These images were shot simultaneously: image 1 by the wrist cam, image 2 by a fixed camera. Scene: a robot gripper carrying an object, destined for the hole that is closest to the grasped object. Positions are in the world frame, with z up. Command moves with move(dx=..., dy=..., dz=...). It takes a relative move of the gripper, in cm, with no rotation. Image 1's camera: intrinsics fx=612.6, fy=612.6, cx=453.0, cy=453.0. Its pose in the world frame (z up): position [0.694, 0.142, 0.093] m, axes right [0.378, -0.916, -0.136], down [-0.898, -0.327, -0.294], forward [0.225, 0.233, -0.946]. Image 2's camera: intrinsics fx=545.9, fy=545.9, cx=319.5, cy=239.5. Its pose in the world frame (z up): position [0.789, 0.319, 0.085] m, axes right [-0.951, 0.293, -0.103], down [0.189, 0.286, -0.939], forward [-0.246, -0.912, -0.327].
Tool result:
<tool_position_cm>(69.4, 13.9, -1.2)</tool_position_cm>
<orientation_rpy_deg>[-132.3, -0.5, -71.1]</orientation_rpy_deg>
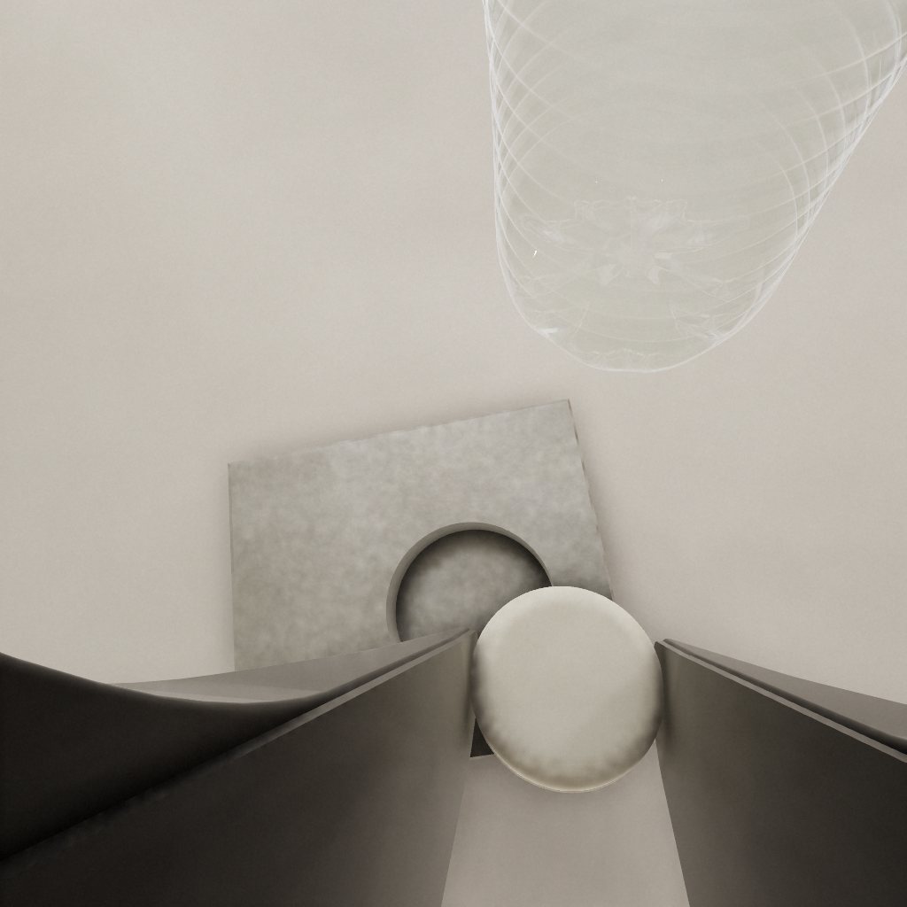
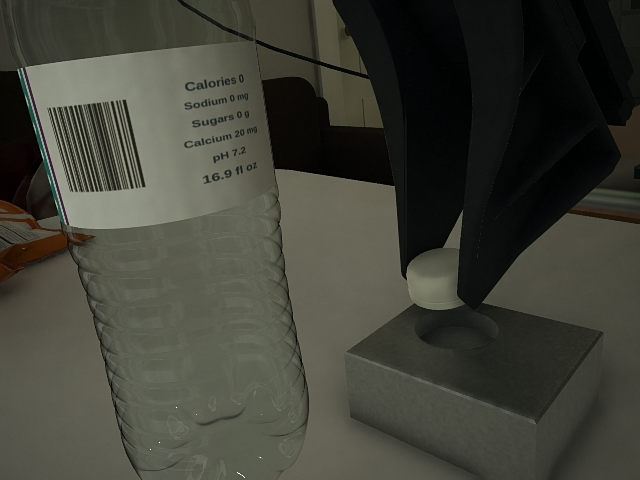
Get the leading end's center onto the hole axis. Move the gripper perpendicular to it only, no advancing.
move(dx=0.6, dy=1.9, dz=0.0)
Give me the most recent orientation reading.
[-132.3, -0.5, -71.1]
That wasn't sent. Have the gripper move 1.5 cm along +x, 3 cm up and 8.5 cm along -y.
move(dx=1.5, dy=-8.5, dz=3.0)
